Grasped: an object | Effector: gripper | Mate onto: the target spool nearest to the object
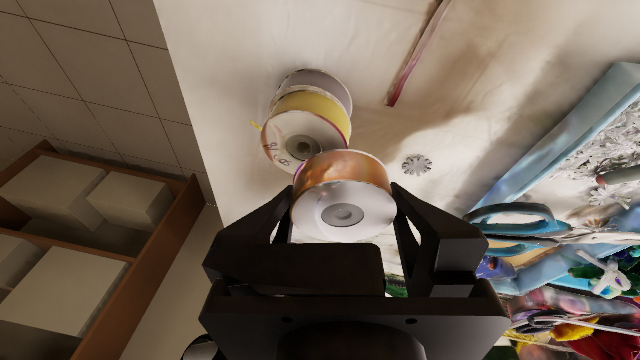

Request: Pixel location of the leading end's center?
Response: (340, 185)
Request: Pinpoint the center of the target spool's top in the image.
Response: (303, 148)
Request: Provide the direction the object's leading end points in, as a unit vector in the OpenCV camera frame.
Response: [0.01, -0.74, 0.67]
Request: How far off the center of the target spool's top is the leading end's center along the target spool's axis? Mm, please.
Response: 25.6 mm
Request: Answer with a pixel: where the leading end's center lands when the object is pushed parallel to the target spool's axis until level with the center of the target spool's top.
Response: (344, 159)
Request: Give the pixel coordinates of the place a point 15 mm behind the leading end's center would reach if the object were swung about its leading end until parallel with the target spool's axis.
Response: (338, 201)
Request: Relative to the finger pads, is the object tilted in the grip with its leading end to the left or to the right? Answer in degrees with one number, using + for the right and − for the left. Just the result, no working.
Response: -0.7
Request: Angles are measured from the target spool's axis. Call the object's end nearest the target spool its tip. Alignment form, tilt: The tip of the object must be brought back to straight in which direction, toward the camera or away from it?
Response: The tip must be brought back 3.3° toward the camera.
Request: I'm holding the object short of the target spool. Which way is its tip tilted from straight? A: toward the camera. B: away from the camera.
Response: B
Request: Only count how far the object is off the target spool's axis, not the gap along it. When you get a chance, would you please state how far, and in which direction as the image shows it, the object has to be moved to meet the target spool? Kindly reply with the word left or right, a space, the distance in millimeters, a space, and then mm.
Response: left 33.0 mm
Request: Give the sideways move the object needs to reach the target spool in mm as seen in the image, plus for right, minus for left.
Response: -33.0 mm
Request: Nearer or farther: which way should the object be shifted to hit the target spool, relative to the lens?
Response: Nearer
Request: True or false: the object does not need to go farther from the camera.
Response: True
